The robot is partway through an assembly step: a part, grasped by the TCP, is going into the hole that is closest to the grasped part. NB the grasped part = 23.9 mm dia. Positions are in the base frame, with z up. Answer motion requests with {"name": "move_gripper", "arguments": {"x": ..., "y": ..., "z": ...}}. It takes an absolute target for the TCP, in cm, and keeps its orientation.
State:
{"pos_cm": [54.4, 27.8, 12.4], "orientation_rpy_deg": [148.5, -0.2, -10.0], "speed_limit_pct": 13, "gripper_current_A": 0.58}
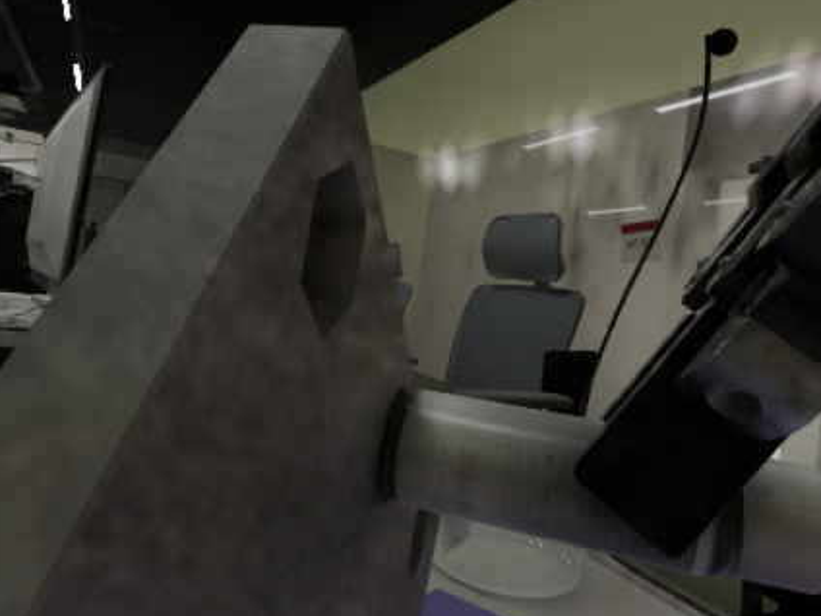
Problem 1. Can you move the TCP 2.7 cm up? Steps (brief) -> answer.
Now at [54.4, 27.8, 12.4]
Move by [0.0, 0.0, 2.7]
x: 54.4 + 0.0 = 54.4
y: 27.8 + 0.0 = 27.8
z: 12.4 + 2.7 = 15.1
So: {"name": "move_gripper", "arguments": {"x": 54.4, "y": 27.8, "z": 15.1}}

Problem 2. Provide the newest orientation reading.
[148.5, -0.2, -10.0]
